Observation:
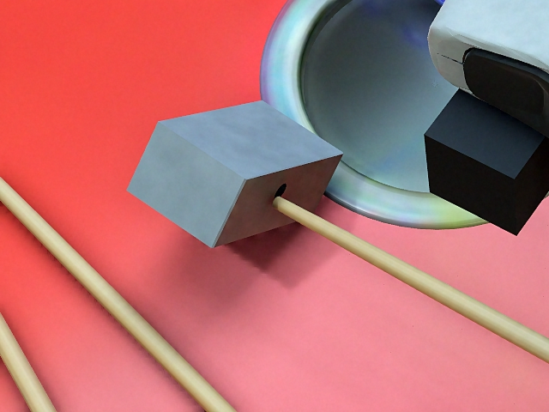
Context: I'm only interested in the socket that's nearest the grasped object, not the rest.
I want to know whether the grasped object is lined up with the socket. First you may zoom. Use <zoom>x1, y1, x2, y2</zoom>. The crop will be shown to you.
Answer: <zoom>210, 150, 360, 300</zoom>
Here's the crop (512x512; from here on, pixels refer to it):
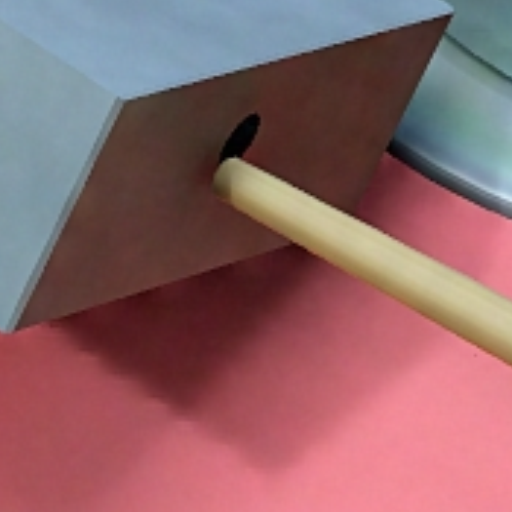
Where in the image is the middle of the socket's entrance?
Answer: x=239, y=141
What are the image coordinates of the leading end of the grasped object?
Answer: x=221, y=174
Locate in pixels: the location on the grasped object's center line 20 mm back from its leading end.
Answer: x=394, y=268
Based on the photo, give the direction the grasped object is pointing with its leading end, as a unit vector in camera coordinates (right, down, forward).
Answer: [-0.82, -0.45, 0.36]
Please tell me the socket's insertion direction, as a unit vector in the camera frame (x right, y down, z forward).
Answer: [-0.79, -0.52, 0.33]
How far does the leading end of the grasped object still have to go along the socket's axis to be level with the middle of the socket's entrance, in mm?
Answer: 2.2 mm
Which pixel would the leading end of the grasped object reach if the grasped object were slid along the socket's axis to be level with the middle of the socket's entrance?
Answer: x=202, y=161
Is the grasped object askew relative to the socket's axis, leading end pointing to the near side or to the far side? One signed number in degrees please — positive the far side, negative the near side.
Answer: 2
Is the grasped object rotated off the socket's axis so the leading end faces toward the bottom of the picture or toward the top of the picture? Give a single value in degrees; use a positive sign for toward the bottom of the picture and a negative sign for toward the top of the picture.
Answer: 5
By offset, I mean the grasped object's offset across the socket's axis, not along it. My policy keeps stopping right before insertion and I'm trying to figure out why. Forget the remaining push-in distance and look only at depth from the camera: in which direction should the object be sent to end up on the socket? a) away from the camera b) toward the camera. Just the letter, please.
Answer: a
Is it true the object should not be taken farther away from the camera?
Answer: No
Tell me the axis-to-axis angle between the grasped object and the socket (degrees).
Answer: 5 degrees
